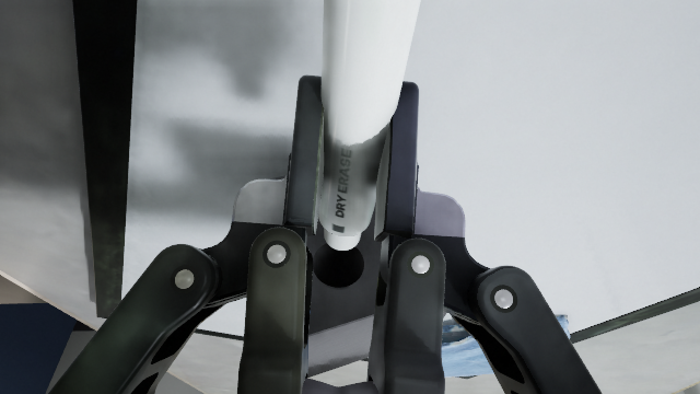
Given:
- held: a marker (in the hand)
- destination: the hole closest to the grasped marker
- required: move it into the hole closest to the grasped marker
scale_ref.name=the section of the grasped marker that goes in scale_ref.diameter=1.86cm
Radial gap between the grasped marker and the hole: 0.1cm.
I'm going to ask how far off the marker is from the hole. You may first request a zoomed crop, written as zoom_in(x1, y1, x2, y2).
zoom_in(210, 50, 480, 320)
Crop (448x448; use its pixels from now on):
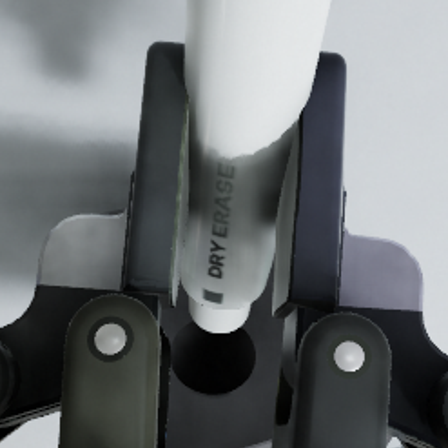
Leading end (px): (219, 308)
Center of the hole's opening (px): (212, 354)
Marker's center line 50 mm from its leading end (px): (238, 148)
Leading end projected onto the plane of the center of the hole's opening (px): (215, 347)
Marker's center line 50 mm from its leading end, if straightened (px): (233, 147)
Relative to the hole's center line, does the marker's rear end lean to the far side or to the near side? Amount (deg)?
0°
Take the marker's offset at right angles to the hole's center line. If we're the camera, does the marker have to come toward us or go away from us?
toward us
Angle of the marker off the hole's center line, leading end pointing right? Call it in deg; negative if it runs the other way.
-1
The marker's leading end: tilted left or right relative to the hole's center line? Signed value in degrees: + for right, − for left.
-1
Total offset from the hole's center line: 1.9 mm
